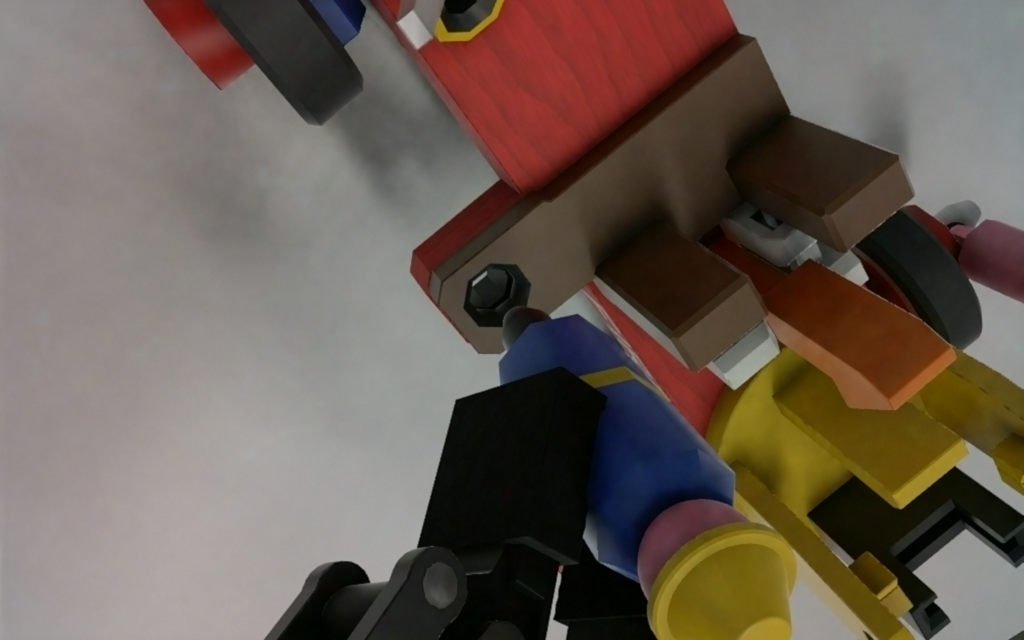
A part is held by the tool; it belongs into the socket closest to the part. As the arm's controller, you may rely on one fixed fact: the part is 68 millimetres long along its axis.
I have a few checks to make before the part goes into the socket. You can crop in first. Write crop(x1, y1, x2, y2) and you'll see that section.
crop(340, 130, 590, 380)
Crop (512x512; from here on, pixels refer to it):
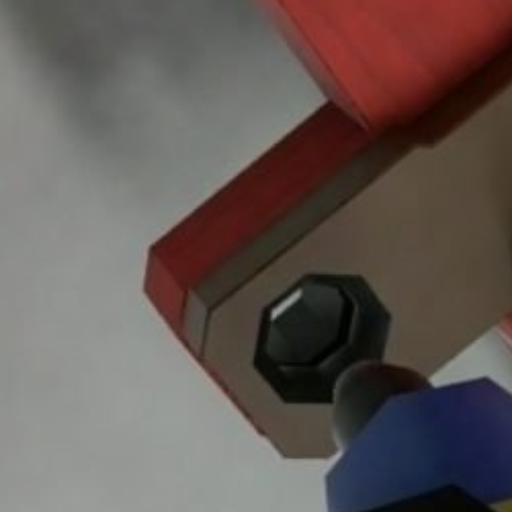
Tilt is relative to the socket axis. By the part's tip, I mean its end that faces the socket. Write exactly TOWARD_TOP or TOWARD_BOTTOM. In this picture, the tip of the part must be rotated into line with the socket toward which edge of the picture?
TOWARD_BOTTOM
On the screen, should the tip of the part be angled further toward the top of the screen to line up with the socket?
No
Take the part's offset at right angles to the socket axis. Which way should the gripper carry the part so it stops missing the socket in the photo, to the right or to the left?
It should carry it to the right.
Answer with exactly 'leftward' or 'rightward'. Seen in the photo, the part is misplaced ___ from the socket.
leftward
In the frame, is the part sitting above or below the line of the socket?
Above
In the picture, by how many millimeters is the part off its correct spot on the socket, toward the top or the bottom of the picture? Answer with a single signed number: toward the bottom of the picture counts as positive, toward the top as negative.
-7 mm
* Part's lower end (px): (363, 387)
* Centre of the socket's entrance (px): (322, 340)
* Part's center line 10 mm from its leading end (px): (410, 450)
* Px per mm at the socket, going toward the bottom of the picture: 10.8
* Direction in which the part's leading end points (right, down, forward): [-0.32, -0.43, 0.85]
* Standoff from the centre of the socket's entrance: 24 mm
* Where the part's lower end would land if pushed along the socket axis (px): (263, 272)
